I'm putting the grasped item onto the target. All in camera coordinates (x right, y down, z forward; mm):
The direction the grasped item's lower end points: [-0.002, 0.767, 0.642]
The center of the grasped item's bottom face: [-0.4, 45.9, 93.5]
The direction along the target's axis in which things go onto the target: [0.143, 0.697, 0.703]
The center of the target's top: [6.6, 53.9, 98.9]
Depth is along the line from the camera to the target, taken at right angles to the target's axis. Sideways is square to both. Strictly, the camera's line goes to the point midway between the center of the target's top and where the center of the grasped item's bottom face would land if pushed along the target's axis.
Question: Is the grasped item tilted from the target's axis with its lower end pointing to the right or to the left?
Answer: Left
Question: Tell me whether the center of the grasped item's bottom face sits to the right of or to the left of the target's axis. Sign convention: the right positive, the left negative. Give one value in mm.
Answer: -4.6
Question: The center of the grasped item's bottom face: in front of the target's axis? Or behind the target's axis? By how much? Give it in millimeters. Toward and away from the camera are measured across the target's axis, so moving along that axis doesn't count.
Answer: 3.7 mm behind
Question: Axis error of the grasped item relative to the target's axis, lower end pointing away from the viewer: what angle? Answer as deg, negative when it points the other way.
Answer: -2
